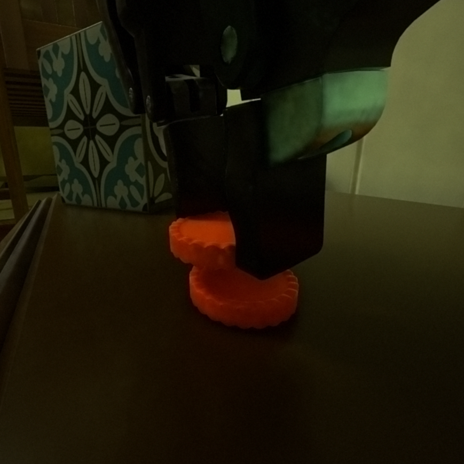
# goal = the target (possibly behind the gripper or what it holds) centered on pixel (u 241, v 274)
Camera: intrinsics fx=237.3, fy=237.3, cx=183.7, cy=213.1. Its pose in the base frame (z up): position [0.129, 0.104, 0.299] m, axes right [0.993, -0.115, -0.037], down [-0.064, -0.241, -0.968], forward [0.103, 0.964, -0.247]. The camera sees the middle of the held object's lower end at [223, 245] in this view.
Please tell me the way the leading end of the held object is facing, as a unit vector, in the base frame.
[0.02, 0.01, -1.00]

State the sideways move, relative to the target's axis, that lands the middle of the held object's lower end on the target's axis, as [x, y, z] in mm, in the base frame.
[5.3, -1.7, 0.0]

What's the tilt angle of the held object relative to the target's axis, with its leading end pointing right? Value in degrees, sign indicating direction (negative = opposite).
1

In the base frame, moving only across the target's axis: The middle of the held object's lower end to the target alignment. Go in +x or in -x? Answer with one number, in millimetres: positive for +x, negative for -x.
5.3

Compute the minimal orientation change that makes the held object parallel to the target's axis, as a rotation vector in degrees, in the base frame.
[-1, 1, 0]
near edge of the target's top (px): [243, 306]
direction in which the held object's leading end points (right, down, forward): [0.05, 0.96, 0.26]
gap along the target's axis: 9.3 mm
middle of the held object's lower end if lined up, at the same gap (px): [242, 246]
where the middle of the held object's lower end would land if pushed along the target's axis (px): [223, 273]
